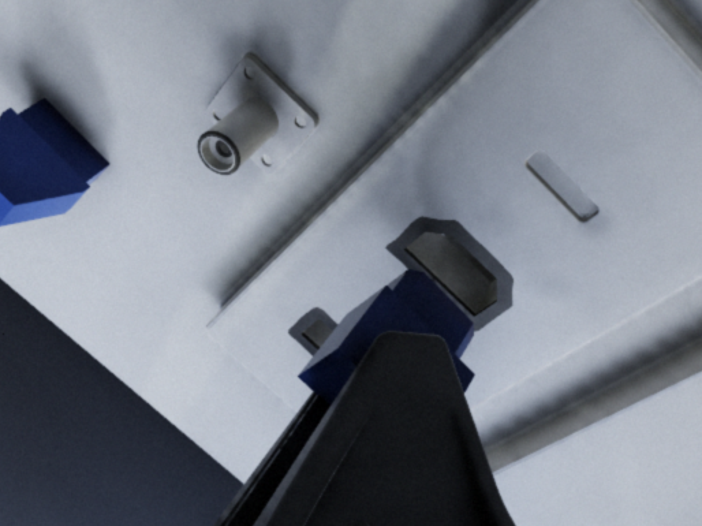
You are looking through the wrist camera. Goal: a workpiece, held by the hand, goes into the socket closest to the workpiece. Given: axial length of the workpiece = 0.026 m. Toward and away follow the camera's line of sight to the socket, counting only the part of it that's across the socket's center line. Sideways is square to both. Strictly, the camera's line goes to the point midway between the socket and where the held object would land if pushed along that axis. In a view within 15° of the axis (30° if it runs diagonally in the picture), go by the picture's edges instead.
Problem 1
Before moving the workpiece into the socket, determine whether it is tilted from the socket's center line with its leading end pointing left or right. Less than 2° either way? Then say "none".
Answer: Right
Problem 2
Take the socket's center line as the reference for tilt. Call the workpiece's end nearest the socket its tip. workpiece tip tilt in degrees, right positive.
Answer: 4
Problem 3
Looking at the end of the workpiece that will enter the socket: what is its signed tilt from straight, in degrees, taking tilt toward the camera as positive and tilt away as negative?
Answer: 4°
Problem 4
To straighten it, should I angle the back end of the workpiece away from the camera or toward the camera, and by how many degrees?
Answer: Toward the camera, 4 degrees
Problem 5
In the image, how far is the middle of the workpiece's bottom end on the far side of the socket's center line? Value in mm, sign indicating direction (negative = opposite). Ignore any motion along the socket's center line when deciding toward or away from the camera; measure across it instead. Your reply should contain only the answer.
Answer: 2
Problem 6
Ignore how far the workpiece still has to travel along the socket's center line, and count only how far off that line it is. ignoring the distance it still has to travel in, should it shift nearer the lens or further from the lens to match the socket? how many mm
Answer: nearer the lens, 2 mm
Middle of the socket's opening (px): (455, 270)
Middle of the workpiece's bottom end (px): (434, 306)
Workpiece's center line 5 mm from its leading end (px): (423, 324)
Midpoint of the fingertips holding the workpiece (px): (381, 353)
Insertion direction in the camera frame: [0.36, -0.58, 0.73]
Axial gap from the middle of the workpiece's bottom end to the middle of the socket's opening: 10 mm
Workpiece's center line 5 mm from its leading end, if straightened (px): (425, 324)
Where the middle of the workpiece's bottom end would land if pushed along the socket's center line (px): (452, 276)
